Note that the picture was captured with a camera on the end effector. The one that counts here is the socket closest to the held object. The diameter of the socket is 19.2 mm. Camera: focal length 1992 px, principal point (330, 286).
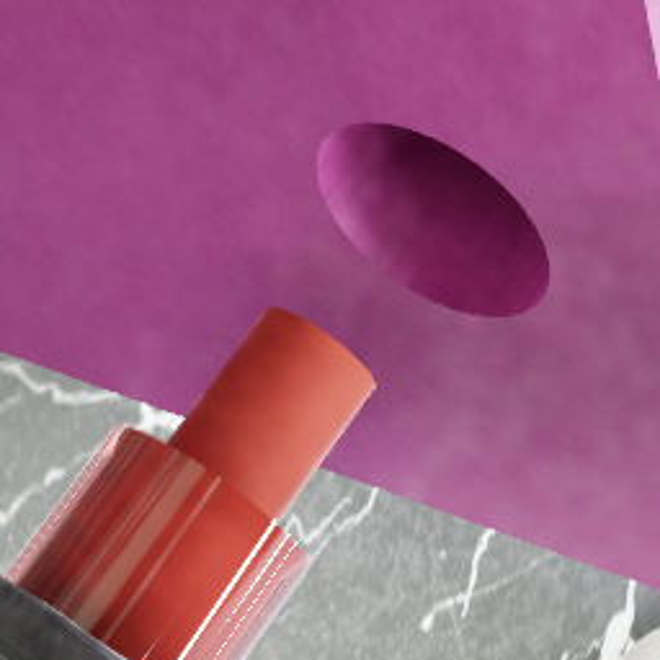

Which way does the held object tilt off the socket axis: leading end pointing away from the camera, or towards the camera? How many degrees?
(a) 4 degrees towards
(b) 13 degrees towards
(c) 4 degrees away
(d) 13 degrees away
b

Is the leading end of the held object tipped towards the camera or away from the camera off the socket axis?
Towards

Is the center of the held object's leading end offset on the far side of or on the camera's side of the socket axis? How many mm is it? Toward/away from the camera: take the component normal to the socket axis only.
Camera's side, 3.4 mm

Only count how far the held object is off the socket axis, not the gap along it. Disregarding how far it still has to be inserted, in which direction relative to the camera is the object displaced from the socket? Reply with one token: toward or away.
toward

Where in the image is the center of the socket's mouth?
(430, 223)

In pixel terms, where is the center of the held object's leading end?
(319, 348)

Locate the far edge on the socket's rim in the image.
(390, 277)

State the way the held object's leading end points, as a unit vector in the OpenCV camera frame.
[0.57, -0.78, 0.26]

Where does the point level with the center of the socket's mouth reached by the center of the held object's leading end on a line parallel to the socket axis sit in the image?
(433, 193)

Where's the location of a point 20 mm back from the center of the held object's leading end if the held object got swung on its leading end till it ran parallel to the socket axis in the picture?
(149, 581)

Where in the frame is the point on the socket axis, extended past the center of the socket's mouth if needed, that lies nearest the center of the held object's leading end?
(319, 376)
